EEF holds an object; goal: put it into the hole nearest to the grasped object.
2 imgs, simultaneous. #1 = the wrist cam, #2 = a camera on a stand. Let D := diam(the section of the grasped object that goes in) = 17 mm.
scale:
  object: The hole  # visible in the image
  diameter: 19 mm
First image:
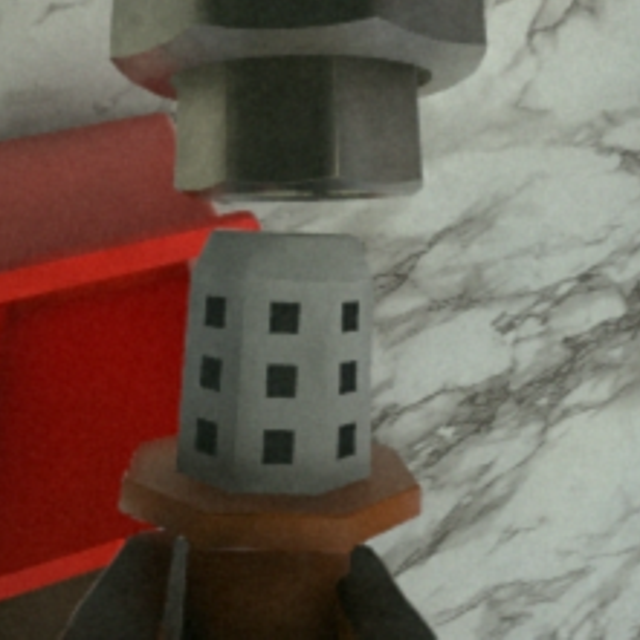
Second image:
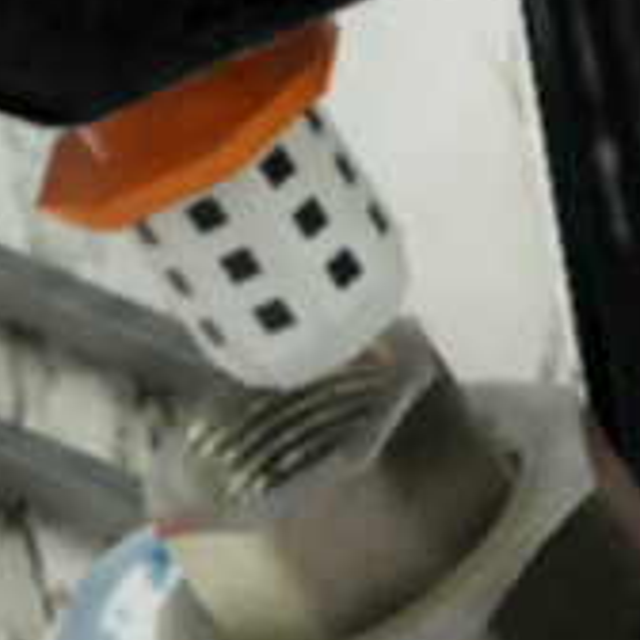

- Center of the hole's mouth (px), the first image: [303, 196]
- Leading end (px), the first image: [283, 231]
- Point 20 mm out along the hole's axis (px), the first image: [307, 397]
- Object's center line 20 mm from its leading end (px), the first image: [271, 456]
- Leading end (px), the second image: [331, 333]
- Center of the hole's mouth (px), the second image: [281, 418]
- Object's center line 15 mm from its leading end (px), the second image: [232, 184]
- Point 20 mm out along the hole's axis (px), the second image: [151, 227]
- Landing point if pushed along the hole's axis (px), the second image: [354, 368]
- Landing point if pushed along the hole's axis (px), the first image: [283, 193]
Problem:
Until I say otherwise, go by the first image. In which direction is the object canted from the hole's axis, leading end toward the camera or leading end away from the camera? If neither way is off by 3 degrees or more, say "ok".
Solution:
ok
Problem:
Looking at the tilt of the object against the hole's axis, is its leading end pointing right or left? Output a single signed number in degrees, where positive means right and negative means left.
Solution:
4
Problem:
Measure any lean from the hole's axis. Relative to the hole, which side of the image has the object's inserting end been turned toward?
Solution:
Right
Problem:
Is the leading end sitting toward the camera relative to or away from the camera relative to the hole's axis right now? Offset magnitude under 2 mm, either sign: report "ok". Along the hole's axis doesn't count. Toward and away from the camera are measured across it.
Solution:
Toward
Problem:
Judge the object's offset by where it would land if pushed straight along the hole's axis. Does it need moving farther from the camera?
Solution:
Yes.
